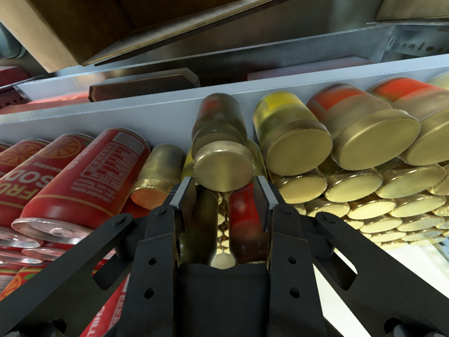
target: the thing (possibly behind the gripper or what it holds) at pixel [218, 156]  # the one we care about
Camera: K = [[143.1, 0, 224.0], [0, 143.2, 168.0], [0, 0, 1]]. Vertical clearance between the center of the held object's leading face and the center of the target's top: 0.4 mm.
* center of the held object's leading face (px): [224, 165]
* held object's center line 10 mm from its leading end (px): [224, 174]
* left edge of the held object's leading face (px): [193, 164]
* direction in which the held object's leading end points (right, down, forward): [-0.01, -0.72, 0.70]
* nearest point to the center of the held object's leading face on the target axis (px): [218, 156]
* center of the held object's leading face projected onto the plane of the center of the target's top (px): [224, 164]
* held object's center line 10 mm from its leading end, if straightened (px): [224, 174]
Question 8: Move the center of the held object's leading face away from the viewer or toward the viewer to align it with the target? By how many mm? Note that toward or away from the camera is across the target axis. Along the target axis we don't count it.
9.5 mm toward
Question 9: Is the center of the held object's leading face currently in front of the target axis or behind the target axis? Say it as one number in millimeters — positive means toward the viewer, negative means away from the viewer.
-9.5
